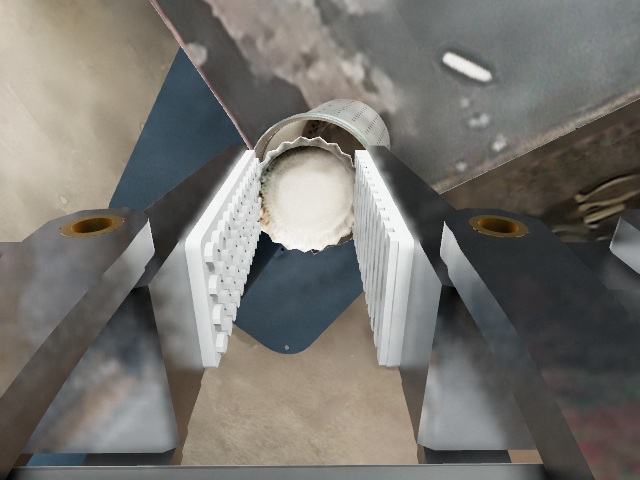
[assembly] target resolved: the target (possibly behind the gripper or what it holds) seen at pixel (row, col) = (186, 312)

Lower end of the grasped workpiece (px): (307, 191)
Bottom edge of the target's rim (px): (312, 246)
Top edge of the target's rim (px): (311, 116)
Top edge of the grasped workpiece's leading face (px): (306, 142)
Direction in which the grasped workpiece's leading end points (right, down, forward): [-0.01, -0.35, 0.94]
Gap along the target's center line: 5.5 mm
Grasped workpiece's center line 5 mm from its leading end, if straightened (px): (302, 198)
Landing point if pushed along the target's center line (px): (312, 185)
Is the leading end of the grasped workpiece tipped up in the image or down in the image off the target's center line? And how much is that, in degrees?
4° down
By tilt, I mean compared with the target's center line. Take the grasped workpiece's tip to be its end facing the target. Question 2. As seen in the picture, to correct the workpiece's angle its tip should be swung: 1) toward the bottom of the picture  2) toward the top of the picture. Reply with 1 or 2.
2
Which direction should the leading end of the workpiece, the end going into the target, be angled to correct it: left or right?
right
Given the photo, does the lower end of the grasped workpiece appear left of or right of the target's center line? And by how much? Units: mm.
0.0 mm
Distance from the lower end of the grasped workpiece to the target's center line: 0.1 mm
